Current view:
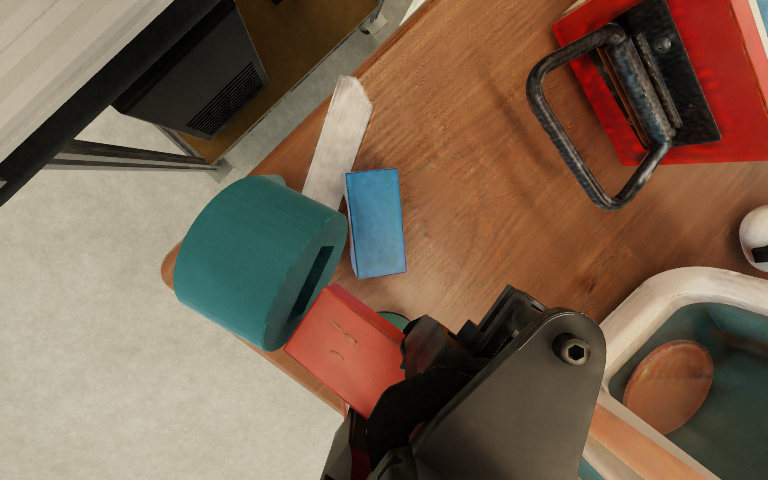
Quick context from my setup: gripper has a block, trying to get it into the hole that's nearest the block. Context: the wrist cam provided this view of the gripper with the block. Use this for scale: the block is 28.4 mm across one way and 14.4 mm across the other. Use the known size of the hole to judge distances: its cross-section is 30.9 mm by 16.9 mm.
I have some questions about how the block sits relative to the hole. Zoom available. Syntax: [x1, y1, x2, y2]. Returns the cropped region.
[210, 160, 480, 430]
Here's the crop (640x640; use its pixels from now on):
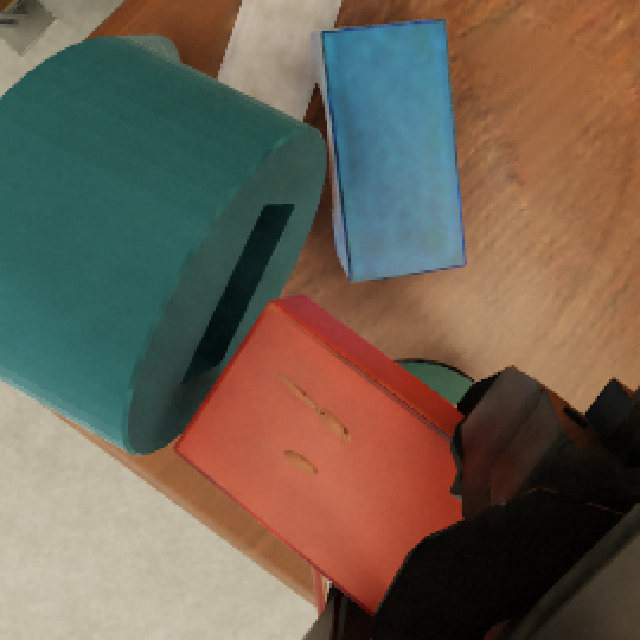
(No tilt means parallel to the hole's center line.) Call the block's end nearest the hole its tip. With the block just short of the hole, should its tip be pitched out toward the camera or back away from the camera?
Out toward the camera
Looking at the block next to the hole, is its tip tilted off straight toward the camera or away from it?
Its tip is tilted off away from the camera.
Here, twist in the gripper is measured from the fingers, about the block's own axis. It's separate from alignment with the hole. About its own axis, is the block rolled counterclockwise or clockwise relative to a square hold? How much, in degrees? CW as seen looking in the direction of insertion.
1 degree clockwise
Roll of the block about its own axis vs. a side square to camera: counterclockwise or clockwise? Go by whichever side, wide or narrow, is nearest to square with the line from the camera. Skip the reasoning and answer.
Counterclockwise
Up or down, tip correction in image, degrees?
Down 9°
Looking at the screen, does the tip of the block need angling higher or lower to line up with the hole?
Lower
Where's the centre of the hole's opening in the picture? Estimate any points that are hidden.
(241, 289)
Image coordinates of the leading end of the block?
(238, 367)
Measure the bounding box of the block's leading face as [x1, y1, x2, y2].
[168, 290, 301, 451]
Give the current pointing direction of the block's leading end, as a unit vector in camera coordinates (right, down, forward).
[-0.81, -0.55, 0.20]
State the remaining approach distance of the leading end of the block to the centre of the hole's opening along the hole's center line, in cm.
0.5 cm
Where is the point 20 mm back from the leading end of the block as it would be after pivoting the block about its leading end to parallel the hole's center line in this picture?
(348, 426)
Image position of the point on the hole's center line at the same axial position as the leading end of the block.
(270, 305)
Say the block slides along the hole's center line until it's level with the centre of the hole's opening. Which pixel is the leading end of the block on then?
(209, 351)
